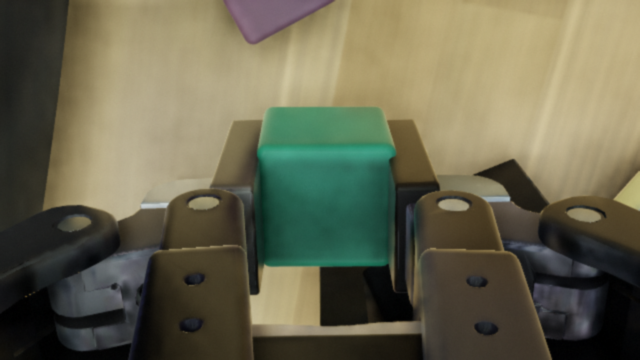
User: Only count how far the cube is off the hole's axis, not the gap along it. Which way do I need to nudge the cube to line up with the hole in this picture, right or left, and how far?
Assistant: Right, 16.0 mm
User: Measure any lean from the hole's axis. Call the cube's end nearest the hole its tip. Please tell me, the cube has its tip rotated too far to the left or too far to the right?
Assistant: Too far to the left.
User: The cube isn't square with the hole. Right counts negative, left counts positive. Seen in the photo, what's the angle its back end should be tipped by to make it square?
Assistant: 23°
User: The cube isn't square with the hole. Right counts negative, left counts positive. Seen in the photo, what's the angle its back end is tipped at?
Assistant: -23°
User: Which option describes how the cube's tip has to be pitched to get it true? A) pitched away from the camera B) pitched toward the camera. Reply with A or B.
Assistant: B
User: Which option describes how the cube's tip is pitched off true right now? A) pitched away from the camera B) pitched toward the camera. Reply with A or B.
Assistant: A
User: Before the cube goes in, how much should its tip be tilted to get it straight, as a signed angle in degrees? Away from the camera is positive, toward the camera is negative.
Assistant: -6°
